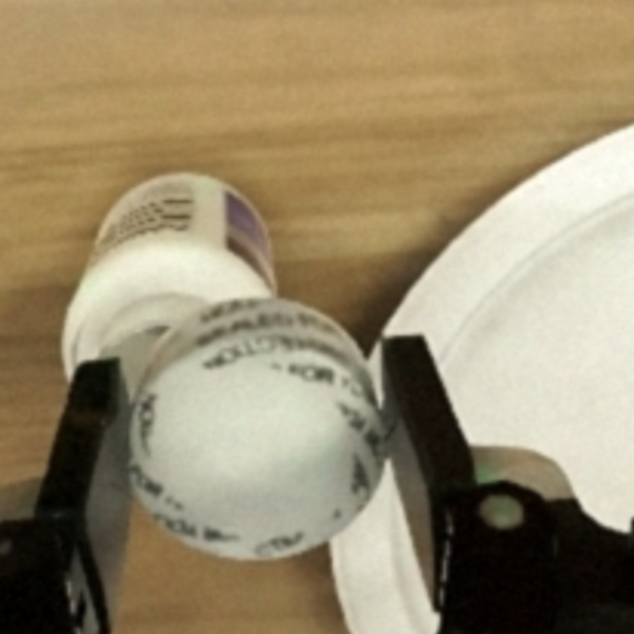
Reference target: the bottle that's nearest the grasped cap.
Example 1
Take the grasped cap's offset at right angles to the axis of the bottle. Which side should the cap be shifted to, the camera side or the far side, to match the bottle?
The far side, 9 mm.
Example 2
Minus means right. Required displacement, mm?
15 mm
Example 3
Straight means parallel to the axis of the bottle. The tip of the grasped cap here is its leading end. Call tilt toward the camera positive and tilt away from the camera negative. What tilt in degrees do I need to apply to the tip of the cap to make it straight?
-5°
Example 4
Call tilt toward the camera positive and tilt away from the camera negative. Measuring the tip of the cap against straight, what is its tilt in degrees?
+5°
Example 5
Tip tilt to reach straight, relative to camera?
5° away from the camera.
